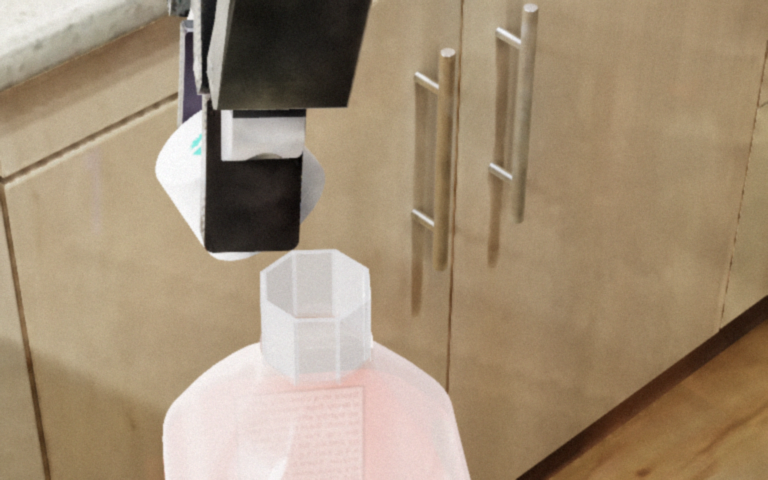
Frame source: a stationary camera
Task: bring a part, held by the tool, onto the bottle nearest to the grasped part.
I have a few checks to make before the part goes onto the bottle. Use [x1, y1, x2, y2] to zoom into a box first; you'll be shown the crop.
[60, 40, 450, 430]
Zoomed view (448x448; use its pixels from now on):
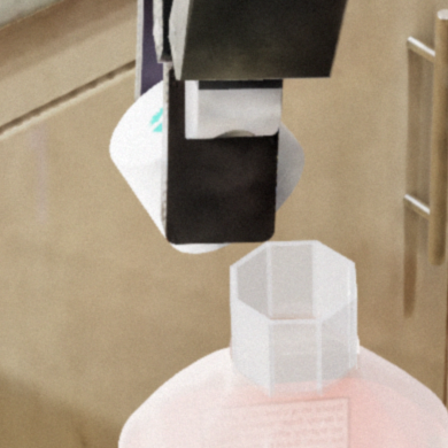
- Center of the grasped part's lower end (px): (236, 194)
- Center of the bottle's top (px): (292, 281)
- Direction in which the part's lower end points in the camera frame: [0.51, 0.69, 0.52]
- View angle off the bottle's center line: 48.8°
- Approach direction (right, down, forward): [-0.01, 0.77, 0.64]
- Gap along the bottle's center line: 16.4 mm
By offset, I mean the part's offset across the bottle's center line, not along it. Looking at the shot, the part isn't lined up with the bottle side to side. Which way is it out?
Left
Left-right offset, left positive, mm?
10.9 mm
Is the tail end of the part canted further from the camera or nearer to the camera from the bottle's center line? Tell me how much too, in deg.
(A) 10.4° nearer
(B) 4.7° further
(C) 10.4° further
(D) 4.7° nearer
B
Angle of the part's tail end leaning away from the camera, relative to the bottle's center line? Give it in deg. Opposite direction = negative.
4.7
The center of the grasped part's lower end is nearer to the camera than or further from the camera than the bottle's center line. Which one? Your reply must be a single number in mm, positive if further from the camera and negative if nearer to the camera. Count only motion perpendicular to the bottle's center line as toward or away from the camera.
8.0
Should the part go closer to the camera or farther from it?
Closer
